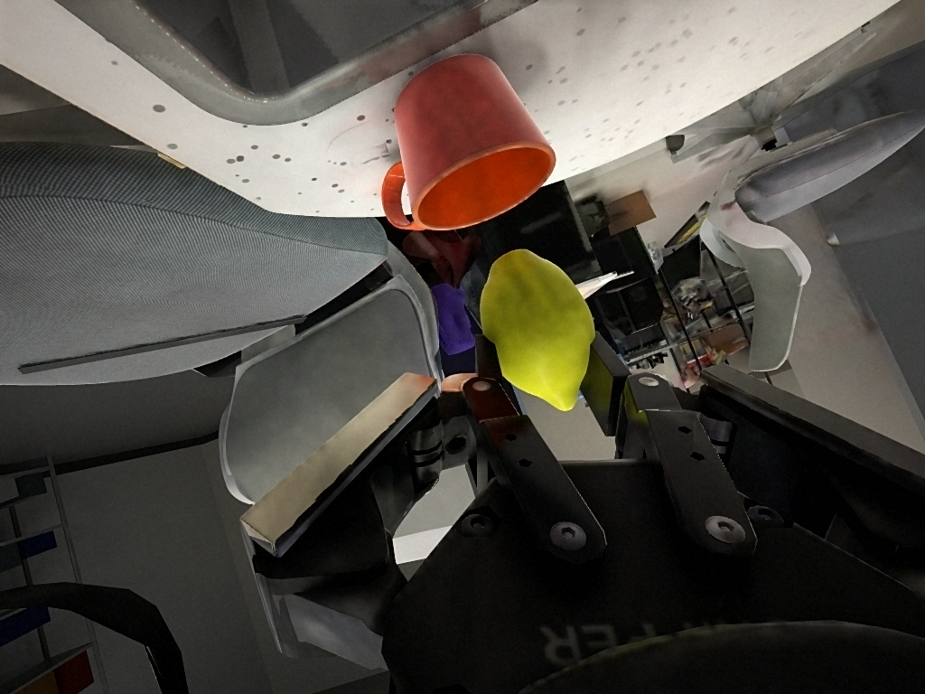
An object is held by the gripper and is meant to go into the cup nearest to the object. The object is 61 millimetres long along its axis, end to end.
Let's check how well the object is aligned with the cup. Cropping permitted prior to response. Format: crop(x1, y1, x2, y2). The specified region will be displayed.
crop(270, 60, 650, 440)
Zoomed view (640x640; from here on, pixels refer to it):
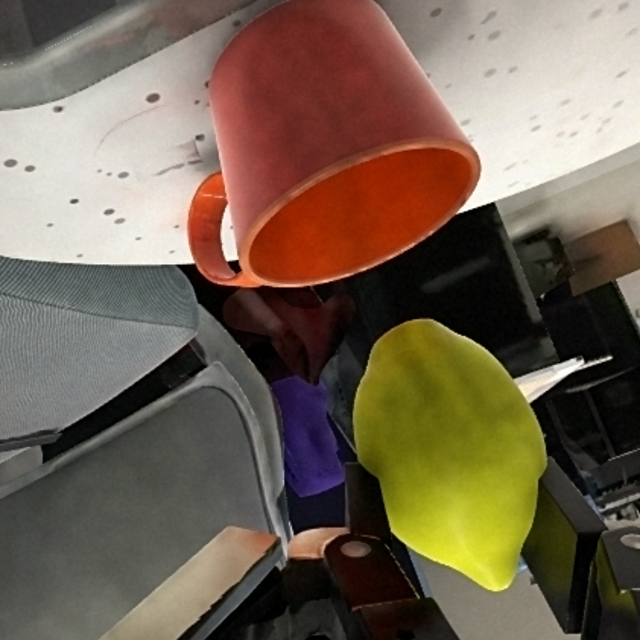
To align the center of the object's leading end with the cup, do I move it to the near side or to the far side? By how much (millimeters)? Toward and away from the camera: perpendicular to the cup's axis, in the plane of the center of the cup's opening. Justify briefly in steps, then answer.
Leading end at (401, 325), cup at (360, 225)
Gap along the axis ≈ 26.3 mm
Pushed straight in, it lands at (359, 218)
Its miss has a component of 7.0 px to the near side
Scale that way ≈ 1.81 px/mm
Offset = 7.0 / 1.81 = 3.9 mm
So: far side, 3.9 mm
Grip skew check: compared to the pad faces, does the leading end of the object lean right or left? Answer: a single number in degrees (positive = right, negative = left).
-19
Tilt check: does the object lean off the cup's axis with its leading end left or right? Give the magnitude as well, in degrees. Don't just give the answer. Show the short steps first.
Leading end at (401, 325)
50 mm back along its center line: (482, 540)
If it were straight, that would be at (486, 540)
The difference has a component of 3.8 px left
At about 4.75 px/mm, that's 3.8 / 4.75 = 0.8 mm
Its tail end leans asin(0.8 / 50) = 1° that way, so its leading end points right
So: right, 1°
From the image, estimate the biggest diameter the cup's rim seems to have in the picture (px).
242 px
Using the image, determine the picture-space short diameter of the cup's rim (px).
97 px
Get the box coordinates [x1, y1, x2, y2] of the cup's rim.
[249, 149, 472, 284]
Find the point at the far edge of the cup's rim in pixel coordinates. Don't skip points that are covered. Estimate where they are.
(376, 263)
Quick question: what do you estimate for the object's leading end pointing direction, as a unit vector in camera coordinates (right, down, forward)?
[-0.34, -0.94, 0.04]
